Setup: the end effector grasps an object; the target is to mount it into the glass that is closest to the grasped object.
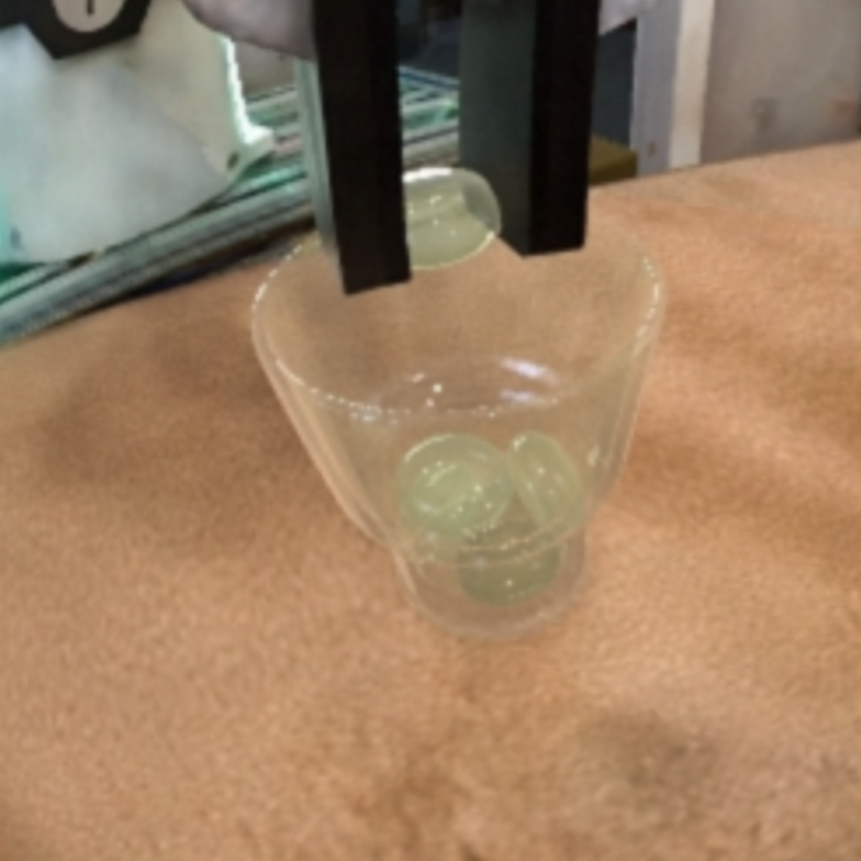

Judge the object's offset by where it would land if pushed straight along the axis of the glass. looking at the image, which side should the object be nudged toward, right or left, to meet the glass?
right
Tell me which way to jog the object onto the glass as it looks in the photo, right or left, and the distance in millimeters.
Right, 2.2 millimeters
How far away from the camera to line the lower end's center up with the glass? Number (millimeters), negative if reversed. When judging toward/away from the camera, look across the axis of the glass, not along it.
-1.1
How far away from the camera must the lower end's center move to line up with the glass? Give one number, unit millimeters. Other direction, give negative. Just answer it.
-1.1
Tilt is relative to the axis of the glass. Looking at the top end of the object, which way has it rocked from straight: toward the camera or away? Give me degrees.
Away from the camera, 4°
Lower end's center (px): (435, 243)
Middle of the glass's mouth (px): (455, 276)
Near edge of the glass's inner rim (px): (474, 406)
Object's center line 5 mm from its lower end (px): (430, 204)
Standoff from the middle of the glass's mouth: 4.1 mm
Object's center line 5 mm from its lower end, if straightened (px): (431, 205)
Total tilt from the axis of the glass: 4°
